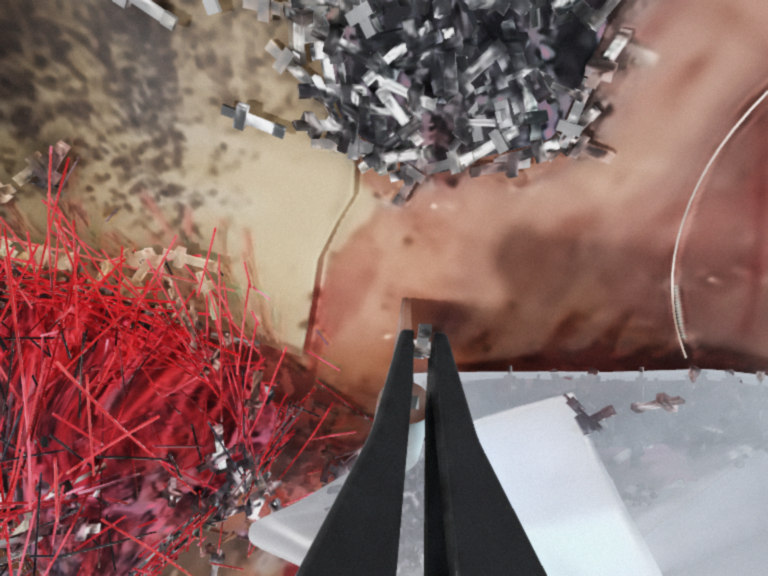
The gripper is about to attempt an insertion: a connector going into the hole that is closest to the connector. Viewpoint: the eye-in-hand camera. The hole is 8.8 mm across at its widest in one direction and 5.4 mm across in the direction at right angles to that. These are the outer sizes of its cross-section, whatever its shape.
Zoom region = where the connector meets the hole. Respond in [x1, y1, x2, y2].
[320, 260, 490, 430]
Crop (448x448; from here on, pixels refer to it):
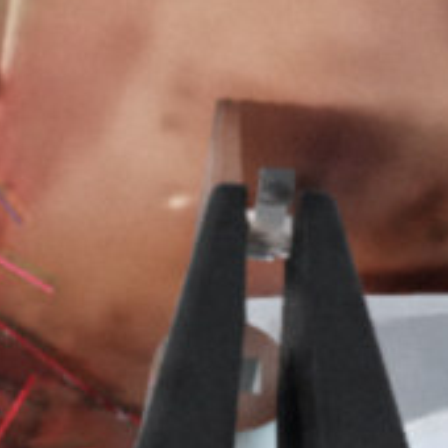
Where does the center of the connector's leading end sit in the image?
(259, 254)
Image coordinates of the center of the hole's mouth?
(224, 372)
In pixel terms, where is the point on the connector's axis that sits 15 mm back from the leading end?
(273, 200)
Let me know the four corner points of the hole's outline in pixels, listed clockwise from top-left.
(189, 350), (259, 358), (260, 393), (188, 385)
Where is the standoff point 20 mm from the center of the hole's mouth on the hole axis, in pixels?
(249, 256)
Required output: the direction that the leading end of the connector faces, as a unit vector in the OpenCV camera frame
[-0.03, 0.49, 0.87]
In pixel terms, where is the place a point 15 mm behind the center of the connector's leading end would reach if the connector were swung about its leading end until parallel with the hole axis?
(282, 152)
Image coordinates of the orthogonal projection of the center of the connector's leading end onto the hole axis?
(251, 251)
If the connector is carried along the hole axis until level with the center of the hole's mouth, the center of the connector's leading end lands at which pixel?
(232, 374)
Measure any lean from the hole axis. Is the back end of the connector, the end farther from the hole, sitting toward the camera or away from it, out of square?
Toward the camera
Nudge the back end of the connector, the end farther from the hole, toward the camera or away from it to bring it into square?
Away from it
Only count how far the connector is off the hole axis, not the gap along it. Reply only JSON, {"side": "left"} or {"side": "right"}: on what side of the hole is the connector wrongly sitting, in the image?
{"side": "right"}
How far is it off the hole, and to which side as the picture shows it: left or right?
1.0 mm to the right
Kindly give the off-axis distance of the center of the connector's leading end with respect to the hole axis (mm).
1.0 mm
